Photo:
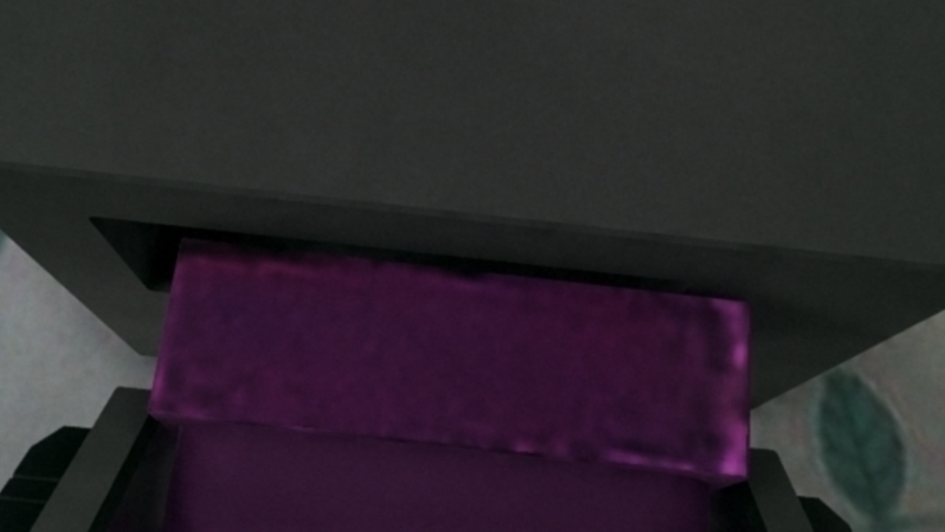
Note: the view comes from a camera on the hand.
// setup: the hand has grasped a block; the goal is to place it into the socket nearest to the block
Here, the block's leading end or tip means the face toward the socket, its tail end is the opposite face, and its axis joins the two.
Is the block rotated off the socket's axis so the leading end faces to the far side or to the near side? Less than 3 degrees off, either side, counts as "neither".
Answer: neither

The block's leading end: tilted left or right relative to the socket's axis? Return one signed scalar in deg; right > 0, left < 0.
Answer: 0

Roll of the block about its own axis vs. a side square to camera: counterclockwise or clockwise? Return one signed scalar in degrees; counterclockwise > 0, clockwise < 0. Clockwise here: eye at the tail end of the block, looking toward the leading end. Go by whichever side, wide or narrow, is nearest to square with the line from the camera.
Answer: -2

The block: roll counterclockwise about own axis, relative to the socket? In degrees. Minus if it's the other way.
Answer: -1

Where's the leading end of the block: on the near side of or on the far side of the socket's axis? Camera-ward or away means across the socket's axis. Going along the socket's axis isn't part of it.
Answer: near side
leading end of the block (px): (460, 304)
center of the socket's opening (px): (391, 286)
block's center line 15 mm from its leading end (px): (447, 428)
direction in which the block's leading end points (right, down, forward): [0.10, -0.92, 0.37]
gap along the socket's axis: 2 mm
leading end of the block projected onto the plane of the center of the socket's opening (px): (461, 290)
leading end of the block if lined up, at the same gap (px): (390, 299)
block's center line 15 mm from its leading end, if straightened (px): (447, 428)
